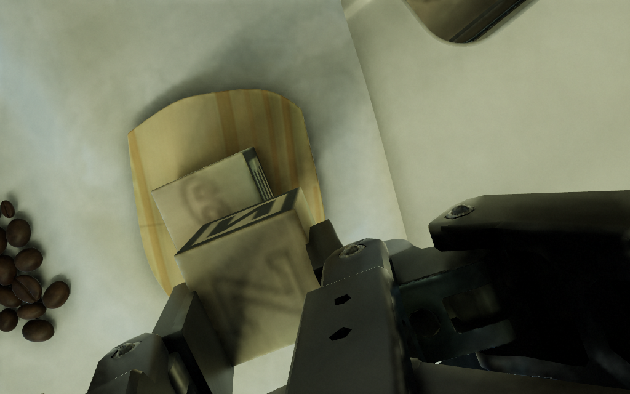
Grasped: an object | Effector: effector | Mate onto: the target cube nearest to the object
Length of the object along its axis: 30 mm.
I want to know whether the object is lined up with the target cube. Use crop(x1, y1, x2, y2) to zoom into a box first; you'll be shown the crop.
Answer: crop(90, 4, 480, 394)
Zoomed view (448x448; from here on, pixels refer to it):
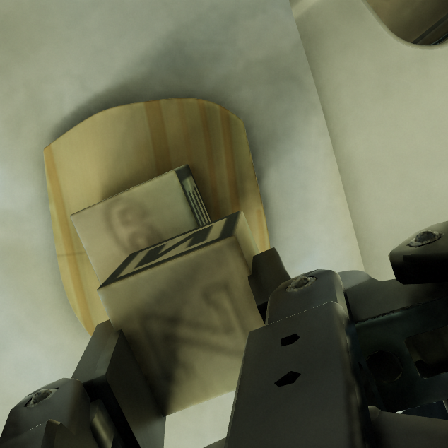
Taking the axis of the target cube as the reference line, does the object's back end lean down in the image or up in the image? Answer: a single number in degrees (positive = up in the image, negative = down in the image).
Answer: -2.1
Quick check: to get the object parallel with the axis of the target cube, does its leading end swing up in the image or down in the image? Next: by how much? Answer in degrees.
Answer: 2.1° down
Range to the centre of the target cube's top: 16.5 cm
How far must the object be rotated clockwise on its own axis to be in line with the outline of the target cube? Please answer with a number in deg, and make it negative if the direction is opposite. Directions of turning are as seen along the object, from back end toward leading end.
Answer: -1.3
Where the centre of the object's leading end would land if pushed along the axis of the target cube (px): [210, 281]
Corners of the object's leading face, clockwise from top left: [128, 254], [242, 209], [287, 319], [176, 362]
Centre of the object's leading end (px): [208, 287]
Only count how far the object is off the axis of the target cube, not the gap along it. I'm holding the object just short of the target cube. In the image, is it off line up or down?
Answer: down
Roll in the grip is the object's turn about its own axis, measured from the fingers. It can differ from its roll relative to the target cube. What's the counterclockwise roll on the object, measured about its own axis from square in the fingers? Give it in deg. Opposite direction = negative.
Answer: -1.4
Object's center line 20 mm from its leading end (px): [201, 312]
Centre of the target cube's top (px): [144, 246]
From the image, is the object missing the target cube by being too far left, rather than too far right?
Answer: No
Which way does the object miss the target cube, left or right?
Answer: right
